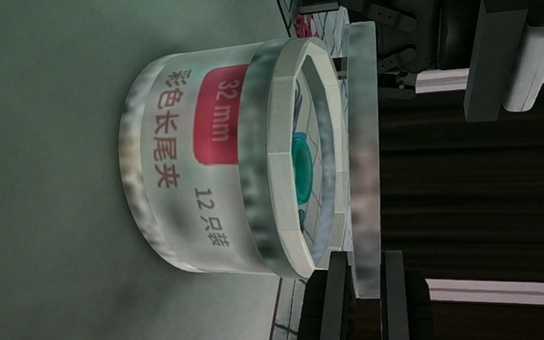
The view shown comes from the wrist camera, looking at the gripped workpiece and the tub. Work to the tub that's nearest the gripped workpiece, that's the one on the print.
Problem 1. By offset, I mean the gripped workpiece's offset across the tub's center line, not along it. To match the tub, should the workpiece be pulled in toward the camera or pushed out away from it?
Pushed out
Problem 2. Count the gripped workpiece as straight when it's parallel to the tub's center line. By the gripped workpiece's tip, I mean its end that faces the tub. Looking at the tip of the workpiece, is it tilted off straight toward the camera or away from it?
Toward
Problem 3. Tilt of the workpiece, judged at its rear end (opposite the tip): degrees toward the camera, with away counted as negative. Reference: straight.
-6°
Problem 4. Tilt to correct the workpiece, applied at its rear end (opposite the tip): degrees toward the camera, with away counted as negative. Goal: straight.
6°
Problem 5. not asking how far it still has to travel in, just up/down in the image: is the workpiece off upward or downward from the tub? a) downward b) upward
a
